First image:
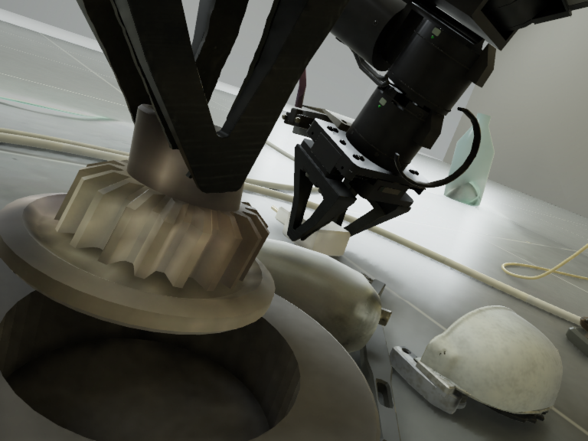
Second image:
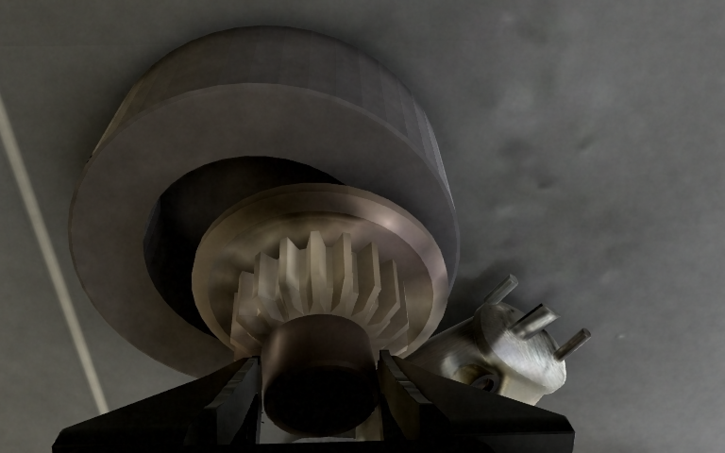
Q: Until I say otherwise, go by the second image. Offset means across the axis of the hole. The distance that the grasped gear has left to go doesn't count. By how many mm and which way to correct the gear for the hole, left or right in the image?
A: 18 mm left

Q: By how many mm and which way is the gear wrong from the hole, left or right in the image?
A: 18 mm right

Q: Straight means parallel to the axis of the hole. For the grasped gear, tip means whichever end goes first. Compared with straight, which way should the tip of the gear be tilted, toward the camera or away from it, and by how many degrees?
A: Away from the camera, 4°

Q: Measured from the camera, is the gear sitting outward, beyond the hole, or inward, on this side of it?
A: Inward
